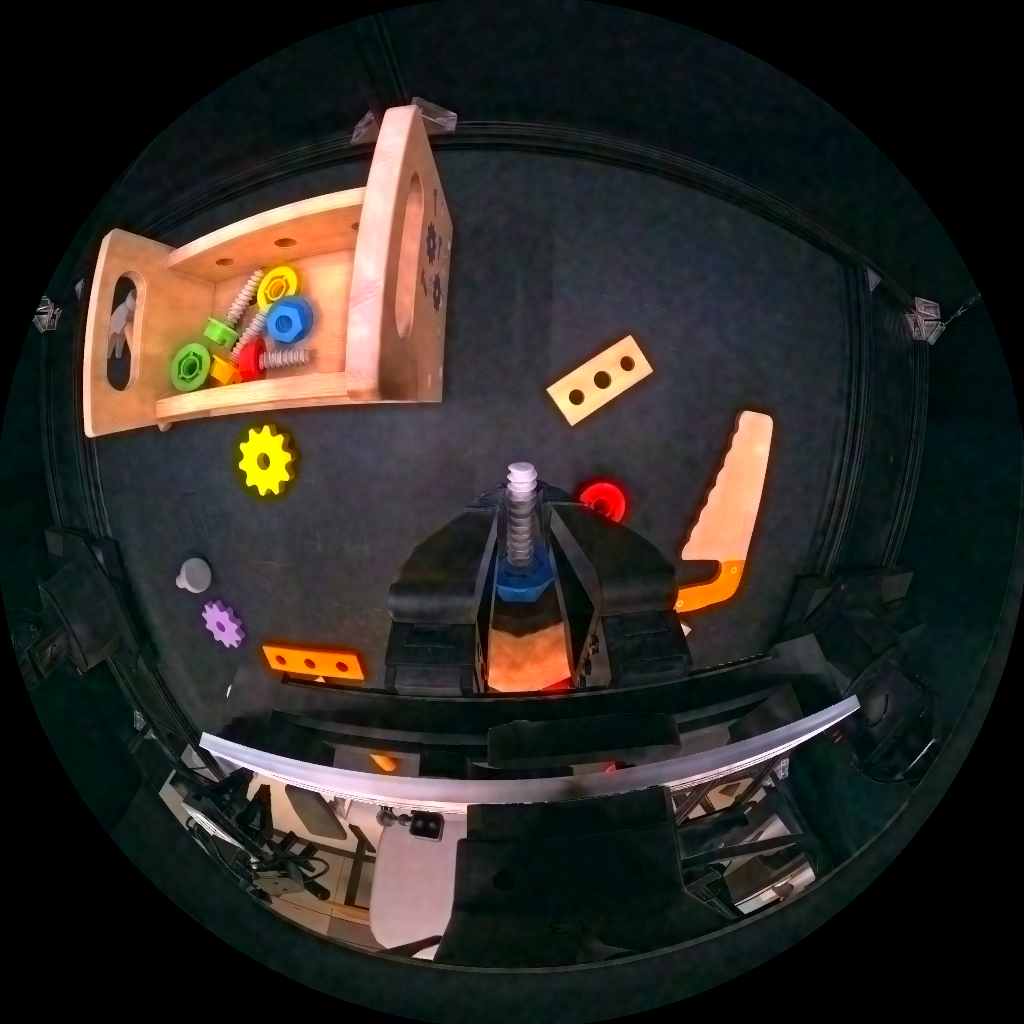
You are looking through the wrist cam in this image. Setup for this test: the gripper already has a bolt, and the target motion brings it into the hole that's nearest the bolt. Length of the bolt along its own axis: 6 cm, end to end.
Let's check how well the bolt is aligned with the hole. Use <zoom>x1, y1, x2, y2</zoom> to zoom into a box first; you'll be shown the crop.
<zoom>360, 410, 640, 690</zoom>
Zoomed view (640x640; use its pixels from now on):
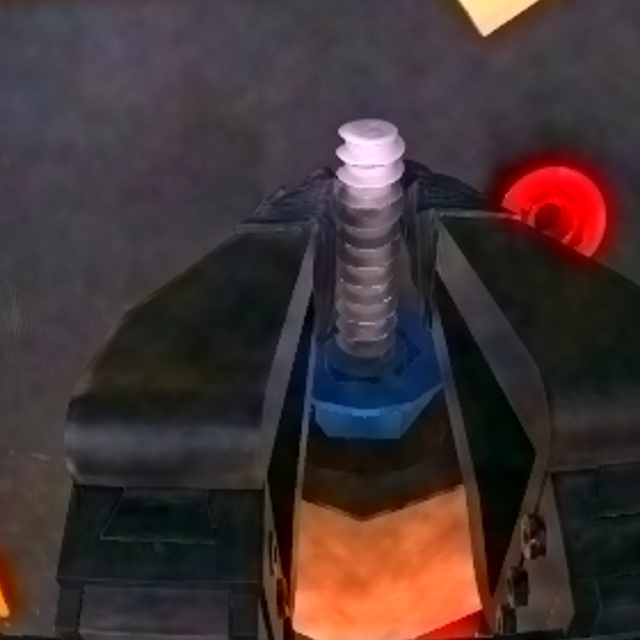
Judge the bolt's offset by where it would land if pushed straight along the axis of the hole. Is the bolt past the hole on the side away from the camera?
No
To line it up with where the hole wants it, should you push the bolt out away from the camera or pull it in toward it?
Push out
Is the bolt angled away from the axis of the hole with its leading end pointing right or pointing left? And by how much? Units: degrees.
0°
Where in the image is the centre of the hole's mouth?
[364, 428]
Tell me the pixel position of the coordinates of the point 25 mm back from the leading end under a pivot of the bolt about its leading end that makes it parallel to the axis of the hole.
[366, 286]
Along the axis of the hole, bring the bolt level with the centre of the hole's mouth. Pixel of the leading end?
[364, 435]
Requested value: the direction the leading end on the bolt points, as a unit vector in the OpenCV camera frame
[-0.01, 0.86, 0.51]
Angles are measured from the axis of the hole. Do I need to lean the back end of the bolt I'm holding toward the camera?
No.
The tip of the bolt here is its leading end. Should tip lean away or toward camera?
toward
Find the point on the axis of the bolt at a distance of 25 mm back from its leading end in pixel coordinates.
[367, 300]
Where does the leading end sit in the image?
[364, 398]
